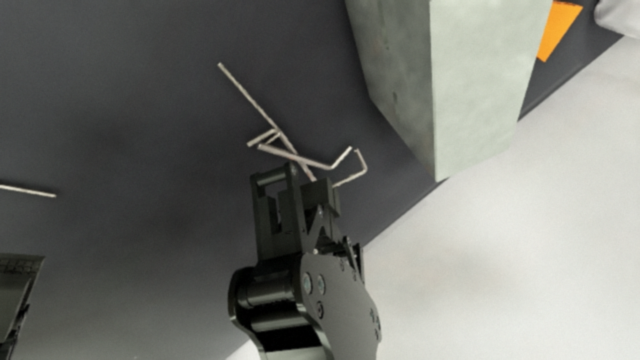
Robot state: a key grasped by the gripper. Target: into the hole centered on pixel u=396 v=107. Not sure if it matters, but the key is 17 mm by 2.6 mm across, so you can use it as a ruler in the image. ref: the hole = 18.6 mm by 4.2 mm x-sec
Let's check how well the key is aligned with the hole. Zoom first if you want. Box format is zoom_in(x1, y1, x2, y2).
zoom_in(280, 40, 450, 210)
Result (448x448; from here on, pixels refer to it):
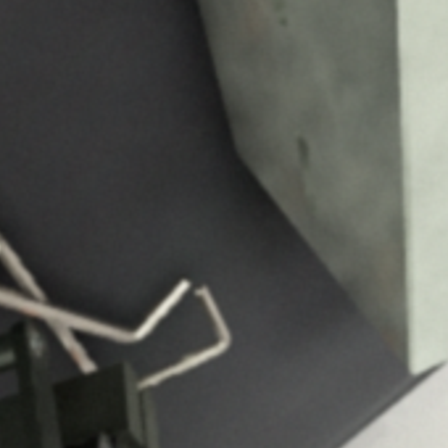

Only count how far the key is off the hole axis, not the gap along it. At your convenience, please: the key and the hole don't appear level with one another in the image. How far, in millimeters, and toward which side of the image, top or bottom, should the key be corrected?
Toward the top, 15.8 mm

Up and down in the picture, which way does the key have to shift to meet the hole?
Up

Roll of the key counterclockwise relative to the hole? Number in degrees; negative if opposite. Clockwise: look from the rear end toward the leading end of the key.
9

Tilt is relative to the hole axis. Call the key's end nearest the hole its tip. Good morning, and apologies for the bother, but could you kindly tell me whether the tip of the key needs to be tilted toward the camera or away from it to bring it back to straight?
Away

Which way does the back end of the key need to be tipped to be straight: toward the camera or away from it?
The back end needs to be tipped toward the camera.

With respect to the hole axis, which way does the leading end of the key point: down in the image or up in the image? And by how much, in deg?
0°

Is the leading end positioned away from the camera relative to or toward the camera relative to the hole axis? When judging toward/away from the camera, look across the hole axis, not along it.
away

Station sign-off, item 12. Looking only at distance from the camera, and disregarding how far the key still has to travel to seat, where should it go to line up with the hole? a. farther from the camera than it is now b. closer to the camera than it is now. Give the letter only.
b
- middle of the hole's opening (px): [307, 177]
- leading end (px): [219, 314]
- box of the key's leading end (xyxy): [203, 282, 233, 343]
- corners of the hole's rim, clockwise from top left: [295, 130], [306, 142], [319, 220], [308, 208]
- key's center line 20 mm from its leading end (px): [128, 358]
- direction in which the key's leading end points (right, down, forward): [0.88, -0.43, -0.18]
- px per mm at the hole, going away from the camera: 1.6
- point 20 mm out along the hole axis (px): [207, 227]
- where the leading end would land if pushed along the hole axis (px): [335, 258]
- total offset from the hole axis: 0.0170 m
